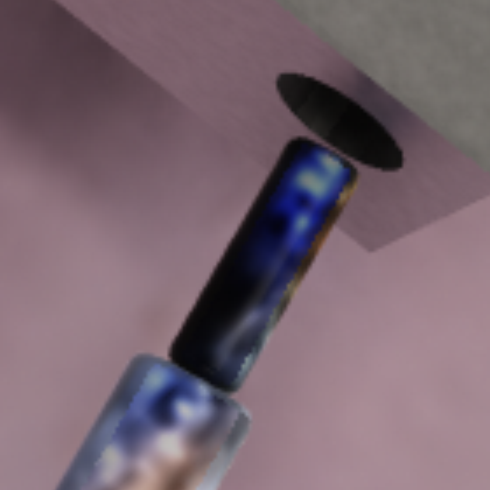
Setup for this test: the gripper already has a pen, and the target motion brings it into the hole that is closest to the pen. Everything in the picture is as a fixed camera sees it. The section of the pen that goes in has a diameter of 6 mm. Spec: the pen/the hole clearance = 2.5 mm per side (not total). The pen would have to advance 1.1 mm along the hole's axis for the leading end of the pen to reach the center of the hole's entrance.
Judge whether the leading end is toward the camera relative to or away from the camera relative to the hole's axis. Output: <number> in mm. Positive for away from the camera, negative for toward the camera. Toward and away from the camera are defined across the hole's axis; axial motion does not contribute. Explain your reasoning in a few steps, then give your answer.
Leading end at (329, 151), hole at (339, 121)
Gap along the axis ≈ 1.1 mm
Pushed straight in, it lands at (338, 139)
Its miss has a component of 14.8 px away from the camera
Scale that way ≈ 4.47 px/mm
Offset = 14.8 / 4.47 = 3.3 mm
Final answer: 3.3

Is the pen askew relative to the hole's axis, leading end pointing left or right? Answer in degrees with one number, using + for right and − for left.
-6

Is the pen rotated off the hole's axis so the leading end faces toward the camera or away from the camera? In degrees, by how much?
14 degrees toward
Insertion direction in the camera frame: [0.56, -0.77, 0.31]
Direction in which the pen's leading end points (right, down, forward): [0.50, -0.86, 0.07]
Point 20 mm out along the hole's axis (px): (184, 336)
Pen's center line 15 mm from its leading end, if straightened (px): (213, 311)
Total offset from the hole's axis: 3.4 mm
